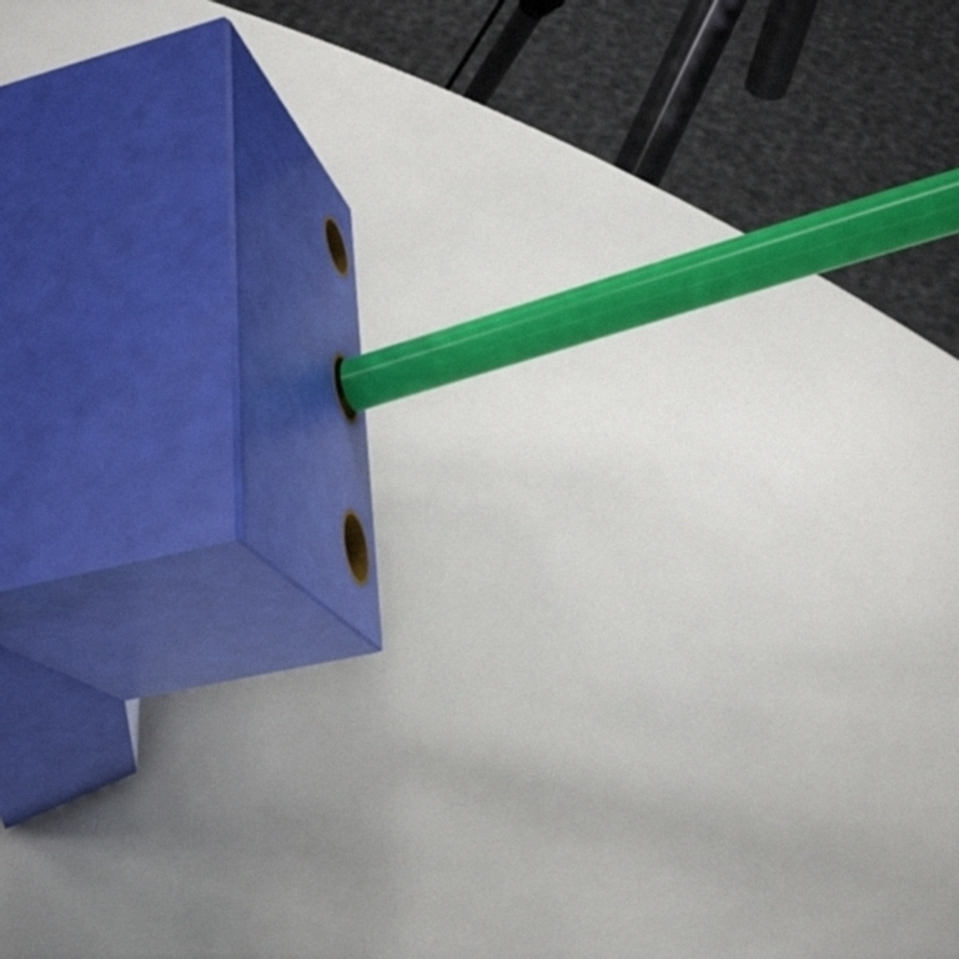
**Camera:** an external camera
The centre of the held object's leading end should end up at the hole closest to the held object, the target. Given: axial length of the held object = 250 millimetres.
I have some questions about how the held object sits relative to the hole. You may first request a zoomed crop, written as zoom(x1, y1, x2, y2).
zoom(310, 250, 560, 500)
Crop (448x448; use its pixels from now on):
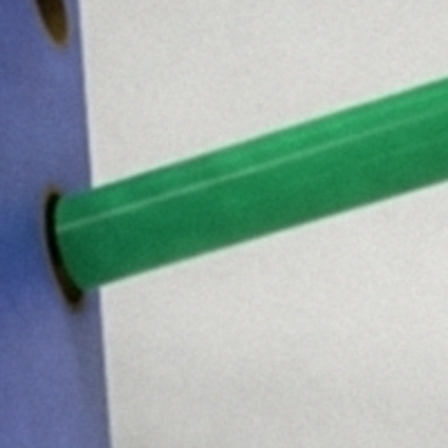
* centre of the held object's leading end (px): (76, 244)
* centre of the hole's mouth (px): (64, 248)
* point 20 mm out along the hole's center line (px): (283, 196)
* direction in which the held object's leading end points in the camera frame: [-0.93, 0.24, 0.28]
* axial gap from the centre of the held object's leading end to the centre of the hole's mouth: 1.1 mm
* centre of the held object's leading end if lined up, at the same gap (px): (76, 245)
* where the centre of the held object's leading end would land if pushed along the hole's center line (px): (64, 246)
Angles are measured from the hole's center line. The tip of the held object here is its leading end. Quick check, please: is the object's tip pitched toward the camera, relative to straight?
No
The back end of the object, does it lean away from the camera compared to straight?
No
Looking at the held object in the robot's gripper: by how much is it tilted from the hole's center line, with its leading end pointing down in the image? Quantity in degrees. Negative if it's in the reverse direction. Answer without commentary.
3
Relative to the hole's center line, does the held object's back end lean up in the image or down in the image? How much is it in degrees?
up, 3°
